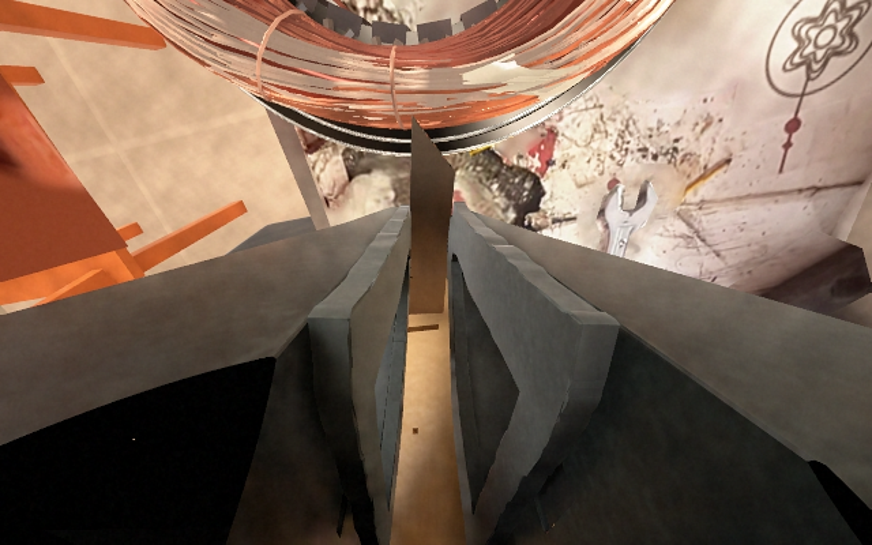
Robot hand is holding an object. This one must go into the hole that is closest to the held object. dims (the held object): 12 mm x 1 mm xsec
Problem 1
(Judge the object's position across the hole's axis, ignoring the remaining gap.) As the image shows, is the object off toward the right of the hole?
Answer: Yes

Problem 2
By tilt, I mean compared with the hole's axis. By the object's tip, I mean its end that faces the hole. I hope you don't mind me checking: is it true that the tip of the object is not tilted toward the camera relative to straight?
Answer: Yes

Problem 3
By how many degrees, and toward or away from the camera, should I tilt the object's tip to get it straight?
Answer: 7 degrees, toward the camera.

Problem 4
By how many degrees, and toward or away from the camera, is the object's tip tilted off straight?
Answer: 7 degrees, away from the camera.

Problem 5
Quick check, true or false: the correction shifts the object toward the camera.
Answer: True

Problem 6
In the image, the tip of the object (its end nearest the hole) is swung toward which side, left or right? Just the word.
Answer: left
